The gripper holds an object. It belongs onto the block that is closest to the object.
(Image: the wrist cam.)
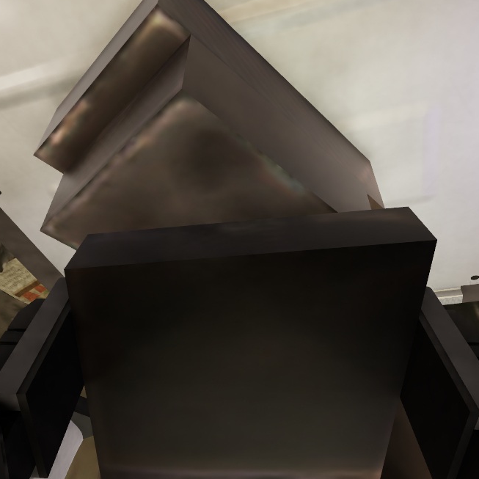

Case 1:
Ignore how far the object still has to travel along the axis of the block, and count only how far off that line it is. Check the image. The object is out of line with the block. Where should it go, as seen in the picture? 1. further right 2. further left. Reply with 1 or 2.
2
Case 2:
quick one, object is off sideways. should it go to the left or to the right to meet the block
to the left
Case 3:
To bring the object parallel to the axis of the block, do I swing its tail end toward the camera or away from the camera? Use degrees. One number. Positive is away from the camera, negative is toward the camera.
21.7
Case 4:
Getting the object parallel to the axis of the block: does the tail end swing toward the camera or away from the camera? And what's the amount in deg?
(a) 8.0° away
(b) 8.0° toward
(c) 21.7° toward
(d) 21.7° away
d
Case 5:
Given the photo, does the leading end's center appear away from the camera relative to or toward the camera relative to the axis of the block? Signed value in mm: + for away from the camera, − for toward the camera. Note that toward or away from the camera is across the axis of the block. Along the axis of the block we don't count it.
-2.3
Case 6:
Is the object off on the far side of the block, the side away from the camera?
No
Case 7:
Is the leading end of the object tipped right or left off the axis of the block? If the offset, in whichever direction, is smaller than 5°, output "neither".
neither
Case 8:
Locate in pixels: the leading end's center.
[240, 358]
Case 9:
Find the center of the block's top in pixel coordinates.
[215, 243]
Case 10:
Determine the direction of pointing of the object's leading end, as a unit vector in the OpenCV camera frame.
[0.06, -0.41, 0.91]
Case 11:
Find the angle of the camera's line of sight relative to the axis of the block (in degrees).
49.8°
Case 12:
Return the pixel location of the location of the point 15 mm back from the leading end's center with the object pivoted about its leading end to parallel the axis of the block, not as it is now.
[240, 416]
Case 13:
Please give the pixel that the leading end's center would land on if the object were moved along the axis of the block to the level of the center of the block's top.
[240, 239]
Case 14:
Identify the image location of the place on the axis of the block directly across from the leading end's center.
[209, 360]
